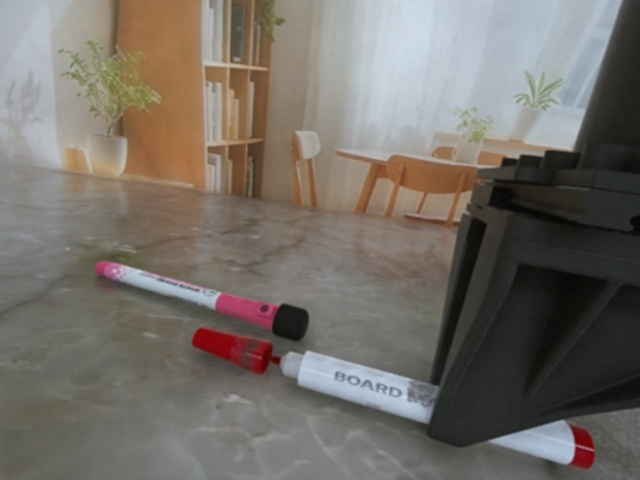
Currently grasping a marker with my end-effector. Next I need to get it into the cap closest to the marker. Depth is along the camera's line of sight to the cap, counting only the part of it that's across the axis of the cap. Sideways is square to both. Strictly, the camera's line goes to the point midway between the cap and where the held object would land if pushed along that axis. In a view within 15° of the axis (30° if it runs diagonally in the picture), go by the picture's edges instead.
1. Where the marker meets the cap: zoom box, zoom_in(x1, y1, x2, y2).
zoom_in(240, 290, 350, 400)
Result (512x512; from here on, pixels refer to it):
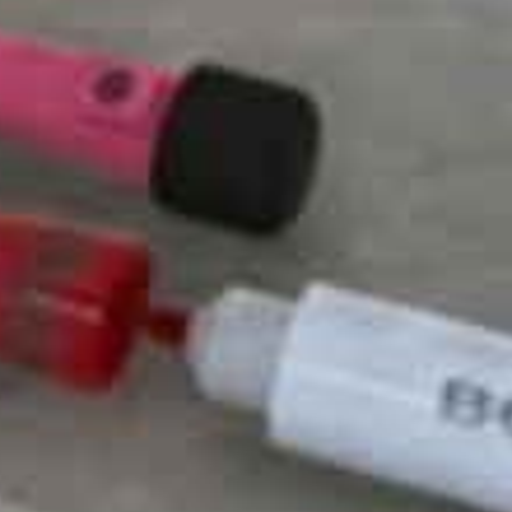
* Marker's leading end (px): (139, 318)
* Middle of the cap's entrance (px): (123, 320)
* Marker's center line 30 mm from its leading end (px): (456, 408)
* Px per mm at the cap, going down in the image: 11.8
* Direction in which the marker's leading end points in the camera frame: [-0.96, -0.18, 0.22]
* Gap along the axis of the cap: 1.3 mm
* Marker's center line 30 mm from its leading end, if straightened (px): (454, 418)
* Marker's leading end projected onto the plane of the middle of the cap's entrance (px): (126, 314)
